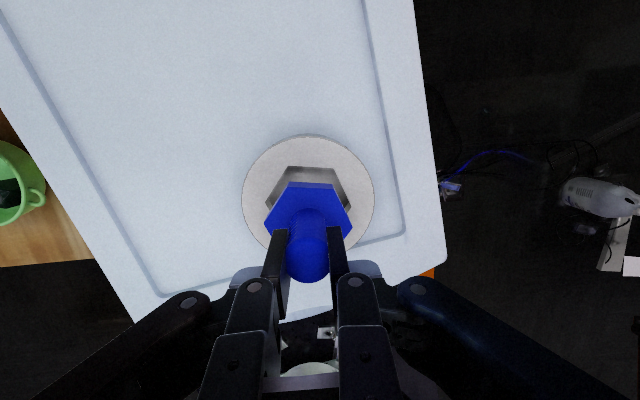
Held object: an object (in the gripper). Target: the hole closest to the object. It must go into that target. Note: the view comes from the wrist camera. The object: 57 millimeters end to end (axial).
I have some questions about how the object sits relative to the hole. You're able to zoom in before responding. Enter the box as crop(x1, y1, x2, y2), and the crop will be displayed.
crop(230, 130, 420, 320)
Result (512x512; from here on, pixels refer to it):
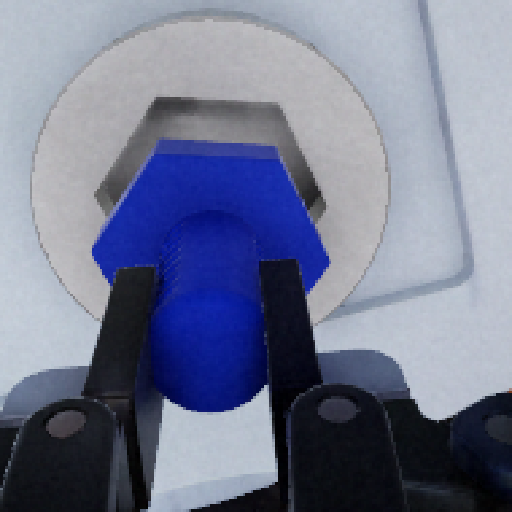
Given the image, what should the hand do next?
Move the object 4.5 mm toward the camera. Then push it straight in.
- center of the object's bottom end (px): x=212, y=235
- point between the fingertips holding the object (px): x=213, y=313
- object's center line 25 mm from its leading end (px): x=212, y=280
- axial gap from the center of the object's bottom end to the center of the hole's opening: 11.3 mm
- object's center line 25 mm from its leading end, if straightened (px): x=212, y=281
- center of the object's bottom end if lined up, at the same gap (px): x=212, y=217
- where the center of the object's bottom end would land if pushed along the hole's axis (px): x=212, y=218
